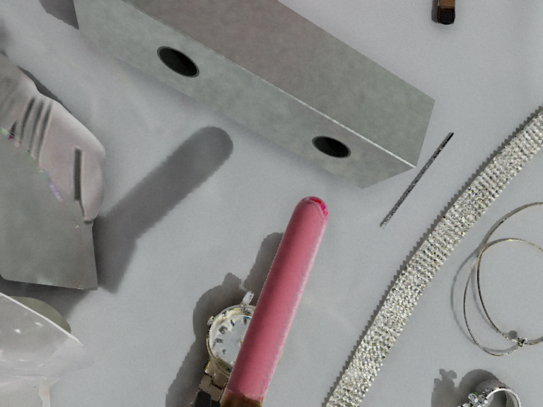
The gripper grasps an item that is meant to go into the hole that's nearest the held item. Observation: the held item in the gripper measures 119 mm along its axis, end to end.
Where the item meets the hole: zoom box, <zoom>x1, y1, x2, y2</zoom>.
<zoom>170, 100, 430, 360</zoom>
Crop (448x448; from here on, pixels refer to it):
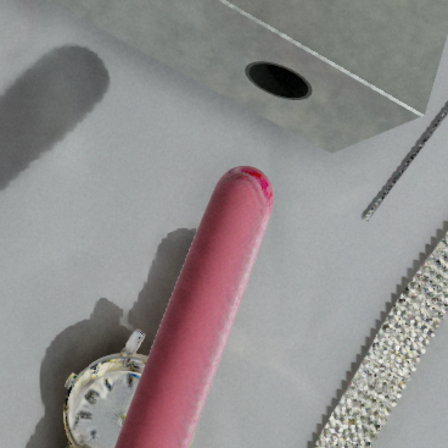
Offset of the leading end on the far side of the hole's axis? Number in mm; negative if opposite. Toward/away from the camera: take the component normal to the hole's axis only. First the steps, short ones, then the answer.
Leading end at (254, 169), hole at (278, 81)
Gap along the axis ≈ 21.0 mm
Pushed straight in, it lands at (284, 87)
Its miss has a component of 3.9 px further from the camera
Scale that way ≈ 2.19 px/mm
Offset = 3.9 / 2.19 = 1.8 mm
Final answer: 1.8
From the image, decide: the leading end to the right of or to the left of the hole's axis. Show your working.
Leading end at (254, 169), hole at (278, 81)
Gap along the axis ≈ 21.0 mm
Pushed straight in, it lands at (284, 87)
Its miss has a component of 7.6 px to the right
Scale that way ≈ 4.5 px/mm
Offset = 7.6 / 4.5 = 1.7 mm
Final answer: right
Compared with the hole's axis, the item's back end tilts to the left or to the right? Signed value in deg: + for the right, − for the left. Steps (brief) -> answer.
Leading end at (254, 169)
50 mm back along its center line: (170, 398)
If it were straight, that would be at (169, 399)
The difference has a component of 0.4 px to the right
At about 5.29 px/mm, that's 0.4 / 5.29 = 0.1 mm
Its back end leans asin(0.1 / 50) = 0° that way
Final answer: 0
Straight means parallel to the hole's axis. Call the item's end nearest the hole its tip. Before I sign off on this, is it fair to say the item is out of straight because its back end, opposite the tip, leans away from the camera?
No
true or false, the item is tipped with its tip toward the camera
false
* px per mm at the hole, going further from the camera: 2.2
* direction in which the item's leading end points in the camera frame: [0.36, -0.87, 0.34]
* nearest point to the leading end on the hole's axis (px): (247, 163)
